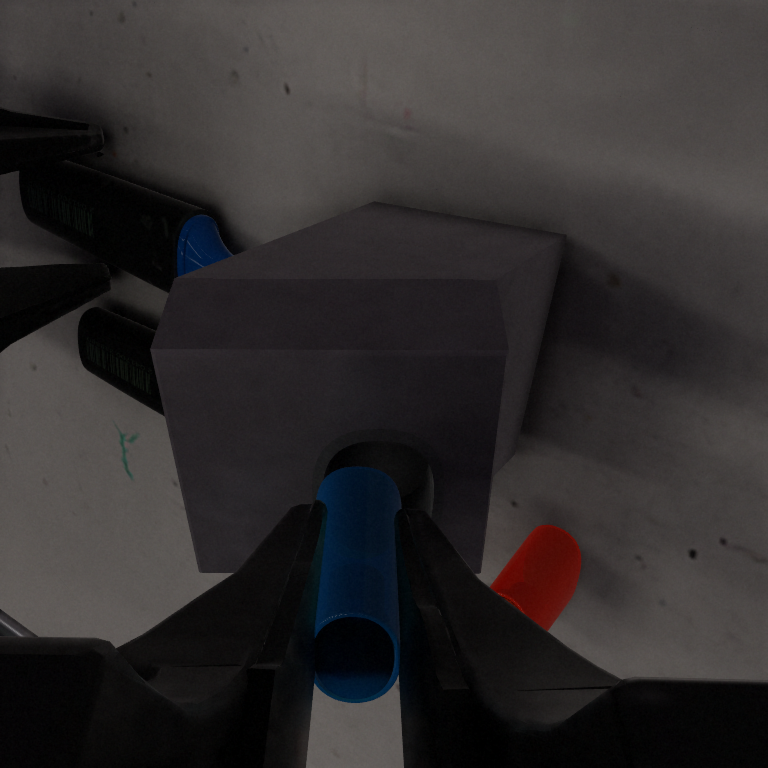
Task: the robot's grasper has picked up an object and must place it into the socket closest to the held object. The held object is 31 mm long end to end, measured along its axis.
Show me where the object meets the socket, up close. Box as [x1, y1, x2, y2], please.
[200, 330, 570, 700]
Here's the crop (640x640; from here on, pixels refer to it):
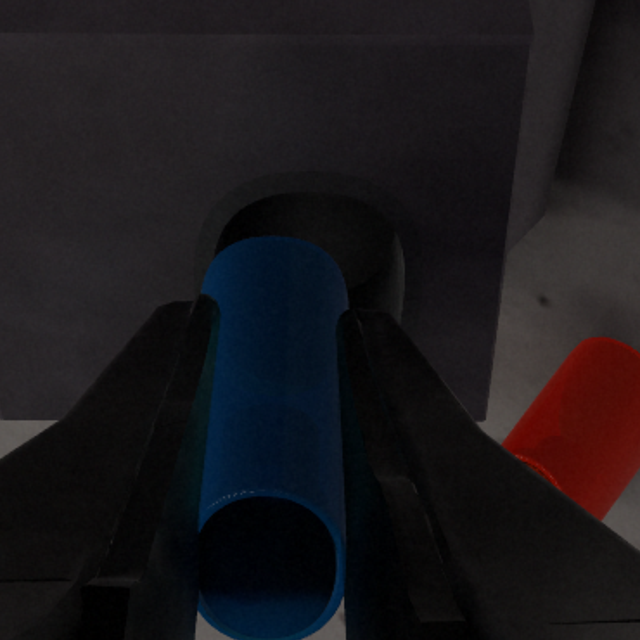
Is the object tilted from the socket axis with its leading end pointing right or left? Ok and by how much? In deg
0°
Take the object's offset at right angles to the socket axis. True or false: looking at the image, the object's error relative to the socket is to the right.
False
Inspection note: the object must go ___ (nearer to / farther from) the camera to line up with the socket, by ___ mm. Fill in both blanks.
Farther from, 4.0 mm
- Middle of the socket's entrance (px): (308, 294)
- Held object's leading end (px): (274, 322)
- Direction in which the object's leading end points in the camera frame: [0.00, -0.64, 0.77]
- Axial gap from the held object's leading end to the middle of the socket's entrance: 7.6 mm
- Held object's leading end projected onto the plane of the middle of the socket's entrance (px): (276, 270)
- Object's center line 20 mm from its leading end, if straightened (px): (270, 476)
